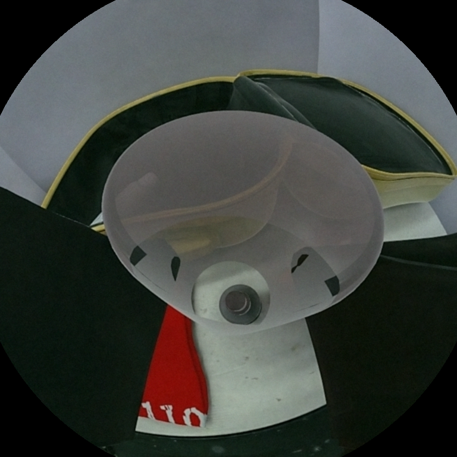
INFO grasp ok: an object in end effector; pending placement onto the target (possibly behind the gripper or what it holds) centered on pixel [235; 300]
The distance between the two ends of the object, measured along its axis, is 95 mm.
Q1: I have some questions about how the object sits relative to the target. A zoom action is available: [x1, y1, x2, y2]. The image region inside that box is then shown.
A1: [170, 250, 290, 370]
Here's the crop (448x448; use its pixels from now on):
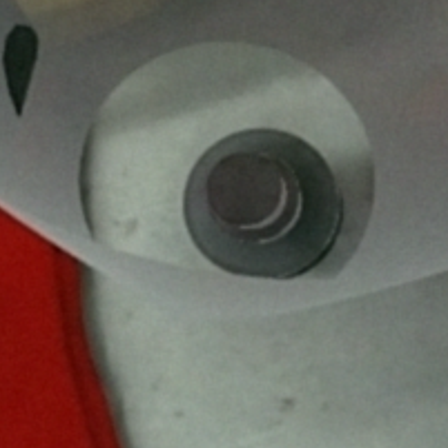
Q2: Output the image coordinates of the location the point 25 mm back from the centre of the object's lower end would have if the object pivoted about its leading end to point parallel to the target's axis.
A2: (203, 153)
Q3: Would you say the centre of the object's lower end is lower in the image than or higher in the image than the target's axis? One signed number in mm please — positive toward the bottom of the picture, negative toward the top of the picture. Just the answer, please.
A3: 0.1
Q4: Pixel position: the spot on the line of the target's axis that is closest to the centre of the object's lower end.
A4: (226, 174)
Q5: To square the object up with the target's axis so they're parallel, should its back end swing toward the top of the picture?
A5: no
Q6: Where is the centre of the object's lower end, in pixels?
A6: (228, 174)
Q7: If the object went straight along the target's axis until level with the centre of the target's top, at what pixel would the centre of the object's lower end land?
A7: (243, 188)
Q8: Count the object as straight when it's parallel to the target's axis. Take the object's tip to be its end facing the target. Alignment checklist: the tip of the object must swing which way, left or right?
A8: right
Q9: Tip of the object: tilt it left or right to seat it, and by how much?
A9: Right by 9.6°
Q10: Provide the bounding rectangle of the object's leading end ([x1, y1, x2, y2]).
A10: [79, 42, 374, 321]
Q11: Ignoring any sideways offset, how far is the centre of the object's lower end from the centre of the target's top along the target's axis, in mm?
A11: Hard to tell from nearly end-on: roughly 20 to 35 mm. A side view would settle it.
